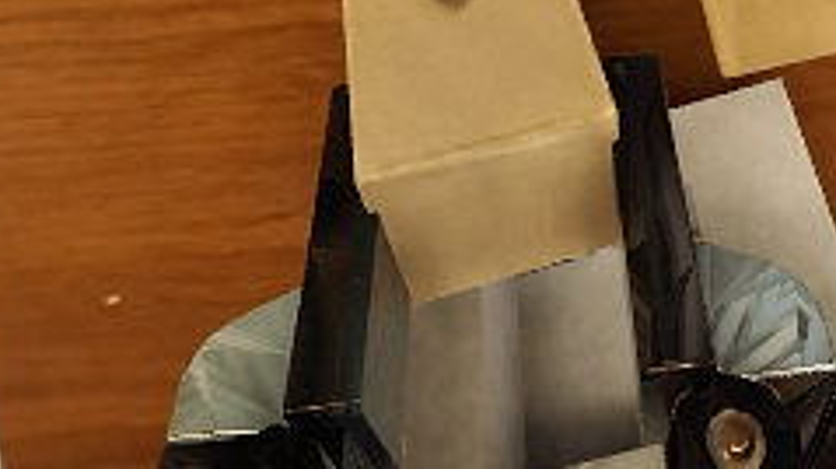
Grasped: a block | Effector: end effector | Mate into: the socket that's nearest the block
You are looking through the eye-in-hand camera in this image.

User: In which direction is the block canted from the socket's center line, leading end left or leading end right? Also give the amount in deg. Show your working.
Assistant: Leading end at [497, 177]
20 mm back along its center line: [478, 91]
If it were straight, that would be at [442, 99]
The difference has a component of 34.9 px right
At about 7.38 px/mm, that's 34.9 / 7.38 = 4.7 mm
Its tail end leans asin(4.7 / 20) = 14° that way, so its leading end points left
So: Left, 14°

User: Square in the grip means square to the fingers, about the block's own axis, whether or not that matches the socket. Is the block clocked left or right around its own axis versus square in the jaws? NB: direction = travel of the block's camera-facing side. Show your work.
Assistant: Across its leading end, its midline runs from [394, 206] to [596, 149]
Square in the fingers, that would run from [394, 188] to [600, 165]
So it's rolled about 10° right
So: Right

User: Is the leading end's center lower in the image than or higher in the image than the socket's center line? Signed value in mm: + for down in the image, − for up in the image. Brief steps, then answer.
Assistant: Leading end at [497, 177], socket at [595, 314]
Gap along the axis ≈ 20.9 mm
Pushed straight in, it lands at [545, 243]
Its miss has a component of 78.0 px up in the image
Scale that way ≈ 6.81 px/mm
Offset = 78.0 / 6.81 = 11.5 mm
So: -11.5

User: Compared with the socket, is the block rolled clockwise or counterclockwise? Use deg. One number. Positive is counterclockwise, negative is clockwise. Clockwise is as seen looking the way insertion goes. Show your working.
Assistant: Across its leading end, its midline runs from [394, 206] to [596, 149]
Matched to the socket, that would run from [394, 191] to [600, 162]
So it's rolled about 8° counterclockwise
So: 8

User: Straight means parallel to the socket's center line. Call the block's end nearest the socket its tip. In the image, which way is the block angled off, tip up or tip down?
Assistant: Tip down

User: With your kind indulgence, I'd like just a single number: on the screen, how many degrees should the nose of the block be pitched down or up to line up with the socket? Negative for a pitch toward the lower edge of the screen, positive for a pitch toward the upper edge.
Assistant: +2°

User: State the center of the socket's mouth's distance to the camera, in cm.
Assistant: 14.4 cm

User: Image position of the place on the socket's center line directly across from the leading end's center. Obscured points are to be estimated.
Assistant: [549, 249]

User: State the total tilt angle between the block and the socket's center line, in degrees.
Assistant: 14°
